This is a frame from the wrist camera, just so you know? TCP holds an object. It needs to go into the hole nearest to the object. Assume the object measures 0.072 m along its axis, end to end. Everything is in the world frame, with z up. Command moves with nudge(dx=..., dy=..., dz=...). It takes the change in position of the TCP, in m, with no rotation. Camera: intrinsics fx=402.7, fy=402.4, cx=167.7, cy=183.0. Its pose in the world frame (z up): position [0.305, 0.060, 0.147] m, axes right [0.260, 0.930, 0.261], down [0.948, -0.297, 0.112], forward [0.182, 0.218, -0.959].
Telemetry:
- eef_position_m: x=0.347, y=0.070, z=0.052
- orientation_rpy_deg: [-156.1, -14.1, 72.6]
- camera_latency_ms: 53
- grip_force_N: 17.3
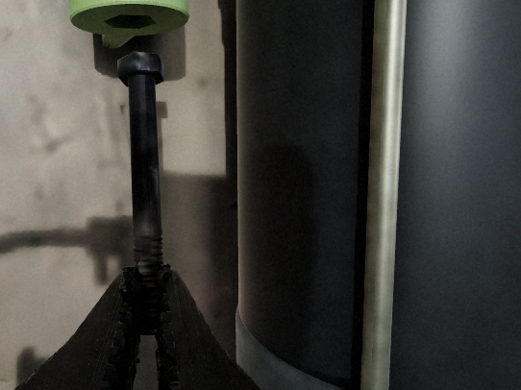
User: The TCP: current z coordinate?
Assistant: 0.052 m
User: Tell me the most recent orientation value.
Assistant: [-156.1, -14.1, 72.6]
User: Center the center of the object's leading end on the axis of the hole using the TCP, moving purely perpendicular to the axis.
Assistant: nudge(dx=-0.001, dy=-0.002, dz=0.000)
